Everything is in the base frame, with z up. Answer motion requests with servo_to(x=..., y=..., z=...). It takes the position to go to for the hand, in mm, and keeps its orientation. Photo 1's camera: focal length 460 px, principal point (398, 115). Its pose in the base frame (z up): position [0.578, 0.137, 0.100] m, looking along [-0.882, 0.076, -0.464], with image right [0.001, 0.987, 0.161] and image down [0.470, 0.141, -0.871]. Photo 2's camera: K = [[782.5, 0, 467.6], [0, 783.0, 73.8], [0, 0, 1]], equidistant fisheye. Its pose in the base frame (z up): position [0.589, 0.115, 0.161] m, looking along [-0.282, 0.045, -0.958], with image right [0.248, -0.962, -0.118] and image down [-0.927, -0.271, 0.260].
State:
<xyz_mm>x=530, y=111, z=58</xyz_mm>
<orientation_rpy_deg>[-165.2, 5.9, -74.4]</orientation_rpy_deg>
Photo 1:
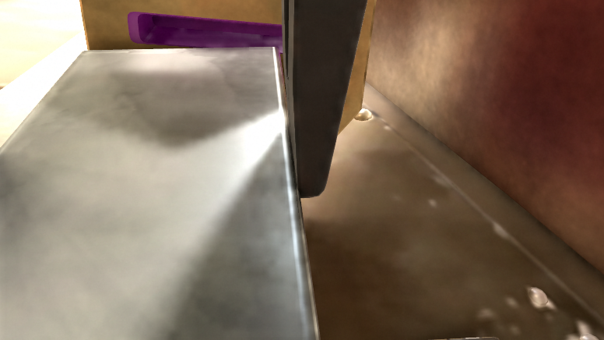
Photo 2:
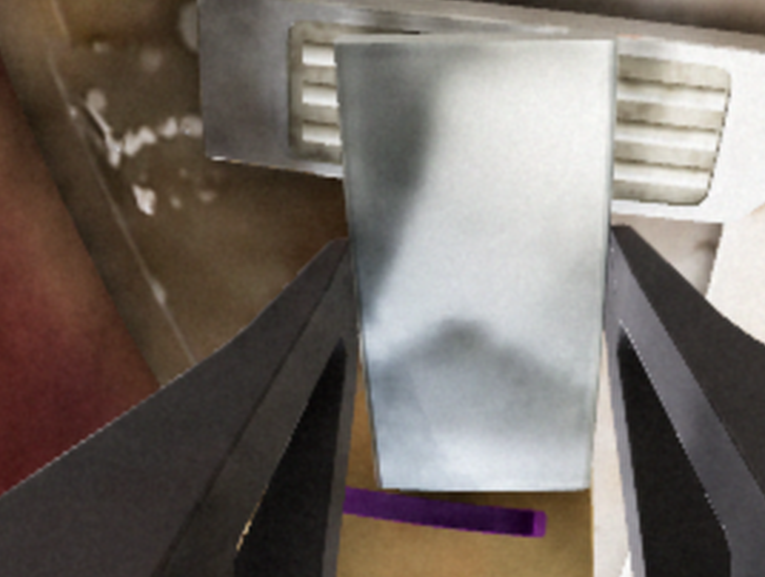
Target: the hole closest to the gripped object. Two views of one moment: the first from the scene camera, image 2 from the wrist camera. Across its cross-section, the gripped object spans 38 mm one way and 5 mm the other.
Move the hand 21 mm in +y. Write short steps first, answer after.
Now at x=530, y=111, z=58
Move by x=0, y=21, z=0
x: 530 + 0 = 530
y: 111 + 21 = 132
z: 58 + 0 = 58
So: servo_to(x=530, y=132, z=58)

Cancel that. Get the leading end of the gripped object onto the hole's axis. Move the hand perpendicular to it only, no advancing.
servo_to(x=528, y=120, z=62)
